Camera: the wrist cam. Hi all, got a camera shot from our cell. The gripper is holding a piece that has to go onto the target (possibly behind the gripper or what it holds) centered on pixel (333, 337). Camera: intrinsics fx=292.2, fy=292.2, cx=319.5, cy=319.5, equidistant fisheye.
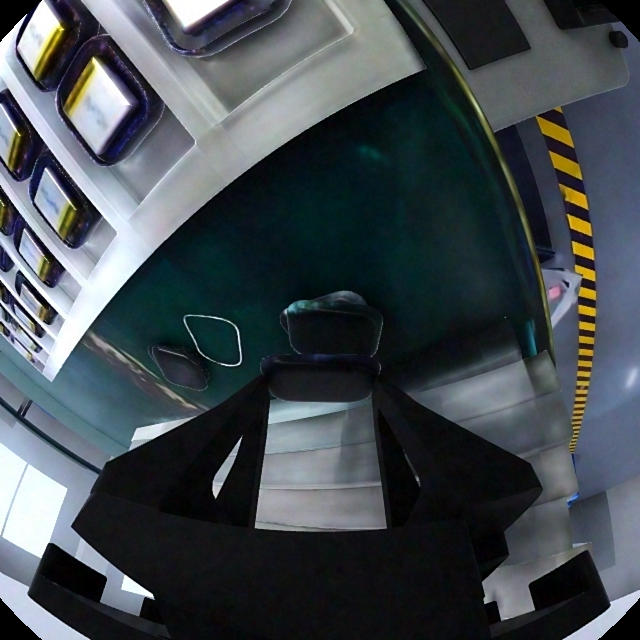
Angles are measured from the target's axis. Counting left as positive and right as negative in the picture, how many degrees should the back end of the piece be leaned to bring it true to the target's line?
7°
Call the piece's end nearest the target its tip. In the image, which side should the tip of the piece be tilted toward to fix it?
Right
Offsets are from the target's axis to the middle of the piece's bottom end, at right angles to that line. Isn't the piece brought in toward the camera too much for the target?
Yes
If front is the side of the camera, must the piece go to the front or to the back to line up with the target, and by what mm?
To the back, 6 mm.
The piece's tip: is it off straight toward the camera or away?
Toward, by 7°.
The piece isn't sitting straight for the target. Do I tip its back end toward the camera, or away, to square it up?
Toward
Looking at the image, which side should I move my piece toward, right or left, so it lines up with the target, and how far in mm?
Right, 3 mm
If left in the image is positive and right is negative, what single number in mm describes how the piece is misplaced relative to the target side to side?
+3 mm
